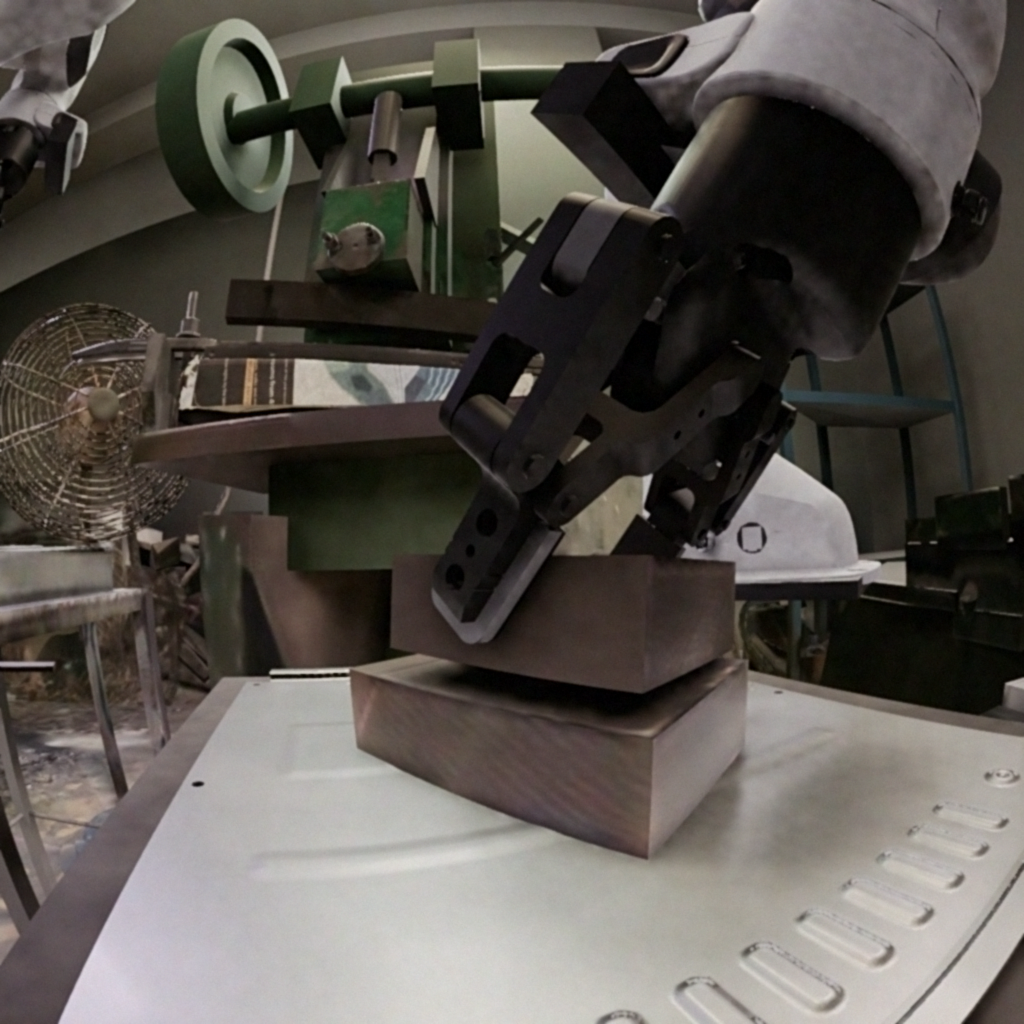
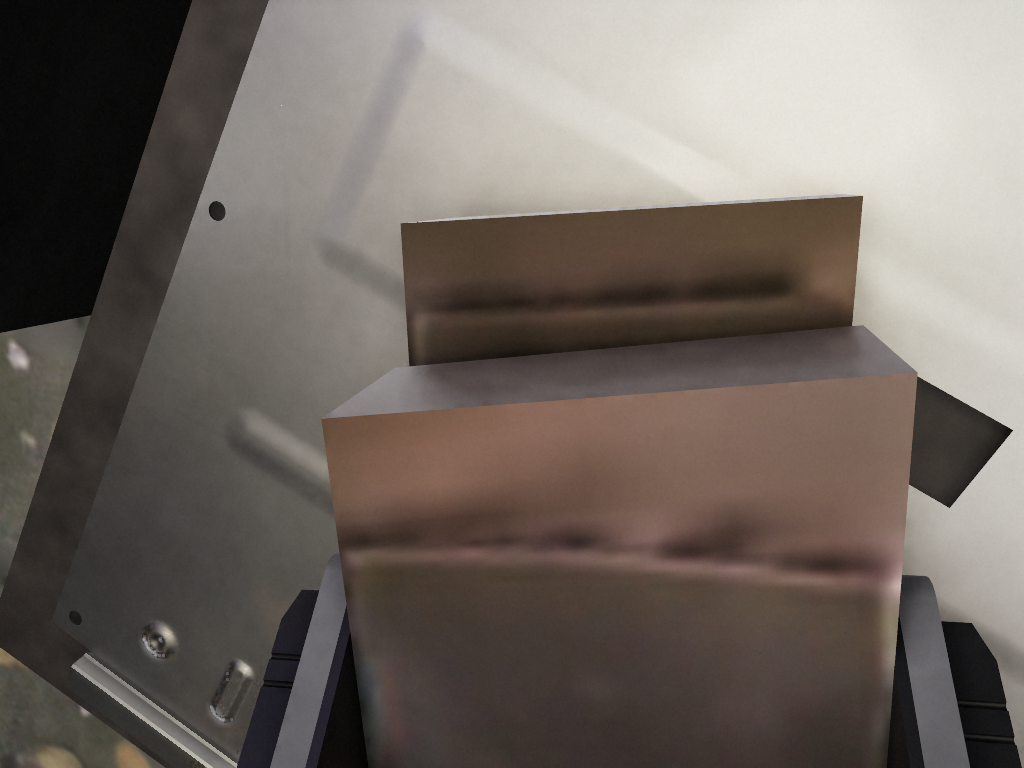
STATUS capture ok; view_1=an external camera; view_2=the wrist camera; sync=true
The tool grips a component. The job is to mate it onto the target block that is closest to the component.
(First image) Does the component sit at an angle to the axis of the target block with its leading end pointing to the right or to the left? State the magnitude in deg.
4° left

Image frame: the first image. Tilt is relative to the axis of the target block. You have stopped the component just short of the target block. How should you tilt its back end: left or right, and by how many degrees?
Left, 4°

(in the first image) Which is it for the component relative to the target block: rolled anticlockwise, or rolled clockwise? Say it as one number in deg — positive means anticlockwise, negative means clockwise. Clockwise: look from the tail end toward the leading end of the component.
1

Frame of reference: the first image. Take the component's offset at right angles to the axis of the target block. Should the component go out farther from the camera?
Yes

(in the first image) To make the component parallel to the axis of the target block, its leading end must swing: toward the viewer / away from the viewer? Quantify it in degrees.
3° away

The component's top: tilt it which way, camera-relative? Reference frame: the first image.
Toward the camera.

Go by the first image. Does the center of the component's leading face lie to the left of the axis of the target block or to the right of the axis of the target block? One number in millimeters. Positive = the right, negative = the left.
7

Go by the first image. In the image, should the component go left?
Yes

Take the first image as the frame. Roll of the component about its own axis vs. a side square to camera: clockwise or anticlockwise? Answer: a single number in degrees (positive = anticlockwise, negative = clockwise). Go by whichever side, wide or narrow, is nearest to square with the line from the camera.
-34
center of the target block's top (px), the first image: x=541, y=670
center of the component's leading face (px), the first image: x=561, y=652
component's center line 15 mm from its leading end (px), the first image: x=563, y=606
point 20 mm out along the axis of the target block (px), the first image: x=539, y=610
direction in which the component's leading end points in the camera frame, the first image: [-0.03, 0.99, -0.11]
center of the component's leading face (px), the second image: x=619, y=585
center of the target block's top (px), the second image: x=612, y=532
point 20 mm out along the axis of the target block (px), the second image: x=592, y=583
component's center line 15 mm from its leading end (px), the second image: x=612, y=631
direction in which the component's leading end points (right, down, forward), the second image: [0.20, -0.25, 0.95]
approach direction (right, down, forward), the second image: [0.28, -0.23, 0.93]
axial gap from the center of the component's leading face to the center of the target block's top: 6 mm
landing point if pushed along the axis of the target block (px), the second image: x=624, y=568
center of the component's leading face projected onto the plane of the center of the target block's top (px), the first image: x=562, y=671

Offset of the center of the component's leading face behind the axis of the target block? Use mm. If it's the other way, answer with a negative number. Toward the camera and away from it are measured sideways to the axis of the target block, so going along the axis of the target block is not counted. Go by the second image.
6
